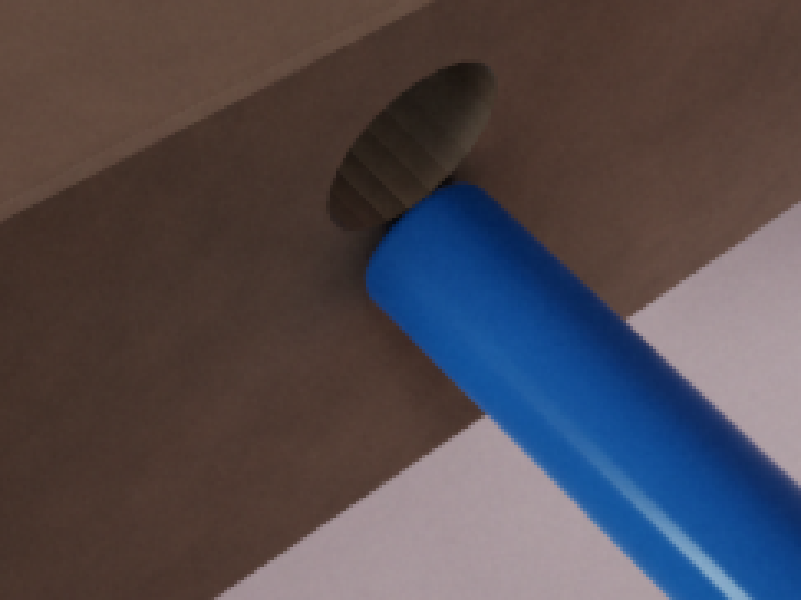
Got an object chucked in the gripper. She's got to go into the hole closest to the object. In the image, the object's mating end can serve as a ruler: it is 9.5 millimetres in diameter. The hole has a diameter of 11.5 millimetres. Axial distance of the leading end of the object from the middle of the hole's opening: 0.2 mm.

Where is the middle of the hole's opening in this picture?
(414, 147)

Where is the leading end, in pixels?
(417, 233)

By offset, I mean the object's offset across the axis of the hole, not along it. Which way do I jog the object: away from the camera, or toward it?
toward

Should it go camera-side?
Yes.

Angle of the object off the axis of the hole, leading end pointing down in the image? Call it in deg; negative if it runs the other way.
1

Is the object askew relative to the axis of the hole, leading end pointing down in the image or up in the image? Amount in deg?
down, 1 degree

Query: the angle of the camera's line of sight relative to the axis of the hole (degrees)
66 degrees

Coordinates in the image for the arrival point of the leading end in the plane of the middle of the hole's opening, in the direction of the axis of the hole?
(414, 231)

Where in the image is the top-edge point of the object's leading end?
(472, 177)

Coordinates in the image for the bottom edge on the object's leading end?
(361, 289)

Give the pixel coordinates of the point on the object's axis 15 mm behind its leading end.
(605, 416)

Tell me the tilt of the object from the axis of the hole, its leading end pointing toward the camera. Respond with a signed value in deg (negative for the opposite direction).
1

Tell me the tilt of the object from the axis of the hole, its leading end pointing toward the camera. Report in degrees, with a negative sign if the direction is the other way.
1

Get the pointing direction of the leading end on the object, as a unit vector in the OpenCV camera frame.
[-0.72, -0.69, 0.10]

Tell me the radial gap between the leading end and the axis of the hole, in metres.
0.0086 m
